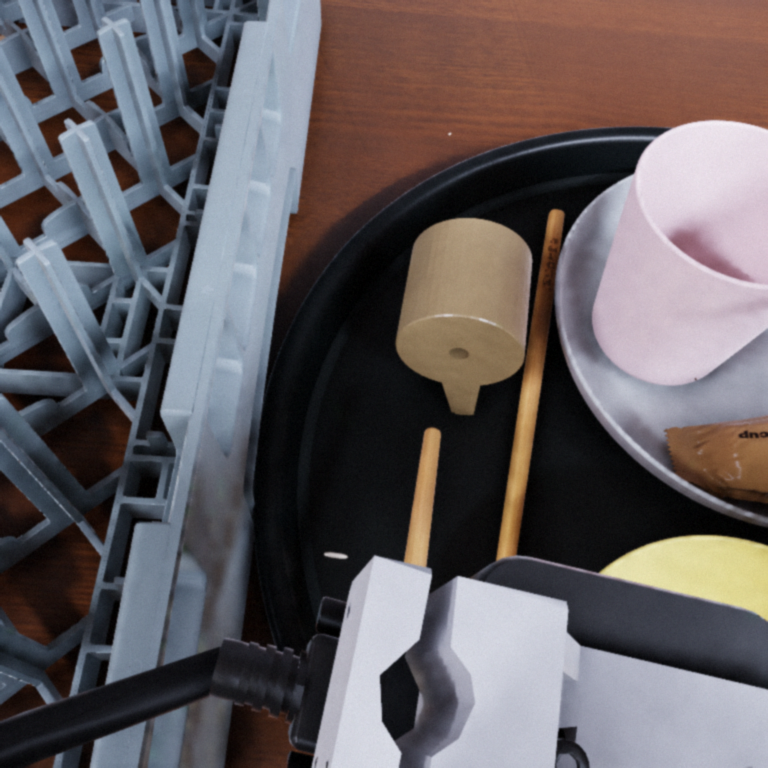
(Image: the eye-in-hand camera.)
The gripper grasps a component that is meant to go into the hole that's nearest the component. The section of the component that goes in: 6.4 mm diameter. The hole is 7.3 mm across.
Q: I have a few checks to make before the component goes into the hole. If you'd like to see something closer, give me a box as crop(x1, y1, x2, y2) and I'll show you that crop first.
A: crop(300, 320, 560, 580)
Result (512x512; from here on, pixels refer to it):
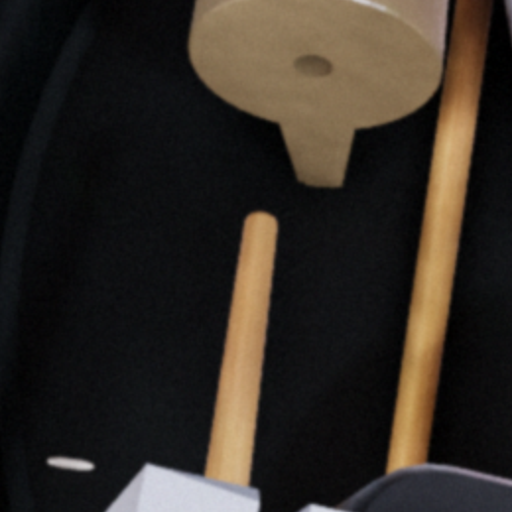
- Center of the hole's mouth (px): [313, 66]
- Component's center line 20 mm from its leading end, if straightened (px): [246, 327]
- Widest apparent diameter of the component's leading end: 33 px
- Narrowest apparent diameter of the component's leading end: 18 px
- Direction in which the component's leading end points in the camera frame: [0.15, -0.79, 0.60]
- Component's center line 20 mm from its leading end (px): [248, 320]
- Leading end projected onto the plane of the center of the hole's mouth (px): [285, 55]
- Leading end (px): [261, 218]

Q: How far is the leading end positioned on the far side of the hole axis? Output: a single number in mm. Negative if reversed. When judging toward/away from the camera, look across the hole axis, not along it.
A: -2

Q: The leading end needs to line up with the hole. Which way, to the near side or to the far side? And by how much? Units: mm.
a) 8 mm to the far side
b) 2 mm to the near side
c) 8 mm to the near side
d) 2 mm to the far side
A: d

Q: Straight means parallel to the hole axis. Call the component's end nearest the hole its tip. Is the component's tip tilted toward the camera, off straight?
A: No.

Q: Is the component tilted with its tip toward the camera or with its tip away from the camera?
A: It's tilted 7° with its tip away from the camera.
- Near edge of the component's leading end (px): [262, 209]
